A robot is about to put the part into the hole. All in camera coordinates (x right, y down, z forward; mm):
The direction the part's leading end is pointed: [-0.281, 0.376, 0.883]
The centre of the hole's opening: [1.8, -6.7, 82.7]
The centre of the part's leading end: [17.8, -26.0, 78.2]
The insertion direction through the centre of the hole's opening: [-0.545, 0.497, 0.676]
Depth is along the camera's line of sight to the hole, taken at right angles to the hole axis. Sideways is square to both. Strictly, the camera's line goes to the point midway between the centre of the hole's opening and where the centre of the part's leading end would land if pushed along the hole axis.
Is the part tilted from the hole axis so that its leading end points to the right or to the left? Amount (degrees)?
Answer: right, 7 deg
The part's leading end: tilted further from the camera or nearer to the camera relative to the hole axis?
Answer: further
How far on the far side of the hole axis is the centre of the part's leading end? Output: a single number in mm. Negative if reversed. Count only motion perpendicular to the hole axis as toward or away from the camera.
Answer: 14
